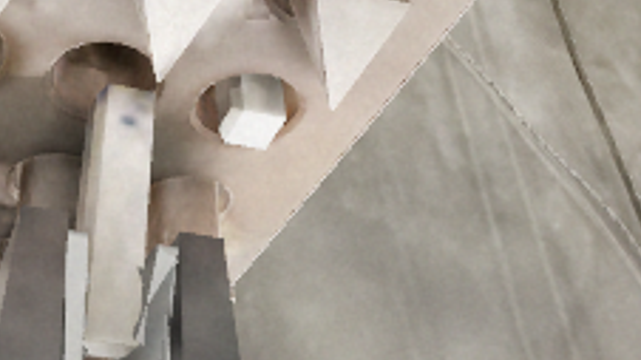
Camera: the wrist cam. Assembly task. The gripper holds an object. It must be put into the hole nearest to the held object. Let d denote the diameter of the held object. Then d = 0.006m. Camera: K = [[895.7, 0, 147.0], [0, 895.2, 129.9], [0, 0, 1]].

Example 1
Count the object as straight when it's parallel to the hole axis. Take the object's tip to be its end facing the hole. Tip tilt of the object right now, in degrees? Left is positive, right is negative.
-4°
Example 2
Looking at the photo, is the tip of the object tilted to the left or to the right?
To the right.
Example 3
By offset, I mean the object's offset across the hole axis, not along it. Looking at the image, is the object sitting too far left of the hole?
No
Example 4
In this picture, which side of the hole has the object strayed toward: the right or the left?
It has strayed toward the right.
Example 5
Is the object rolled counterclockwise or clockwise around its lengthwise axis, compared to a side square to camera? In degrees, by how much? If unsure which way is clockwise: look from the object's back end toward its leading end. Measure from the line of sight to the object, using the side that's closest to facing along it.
13 degrees clockwise
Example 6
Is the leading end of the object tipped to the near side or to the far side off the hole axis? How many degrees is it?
10 degrees to the near side
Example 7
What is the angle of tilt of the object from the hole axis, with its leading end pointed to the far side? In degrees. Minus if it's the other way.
-10
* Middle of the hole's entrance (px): (104, 83)
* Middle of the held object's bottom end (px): (120, 100)
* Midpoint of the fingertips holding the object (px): (103, 272)
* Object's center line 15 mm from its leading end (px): (108, 231)
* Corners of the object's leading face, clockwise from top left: (100, 81), (155, 92), (139, 117), (86, 107)
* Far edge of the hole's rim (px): (104, 117)
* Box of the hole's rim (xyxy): [48, 45, 159, 117]
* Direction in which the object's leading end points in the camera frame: [0.06, -0.89, 0.46]
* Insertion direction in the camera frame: [-0.01, -0.79, 0.61]
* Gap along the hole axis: 2.3 mm
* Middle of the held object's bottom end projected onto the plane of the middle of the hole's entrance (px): (120, 83)
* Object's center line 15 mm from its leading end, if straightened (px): (119, 219)
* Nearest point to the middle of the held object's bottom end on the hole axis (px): (103, 99)
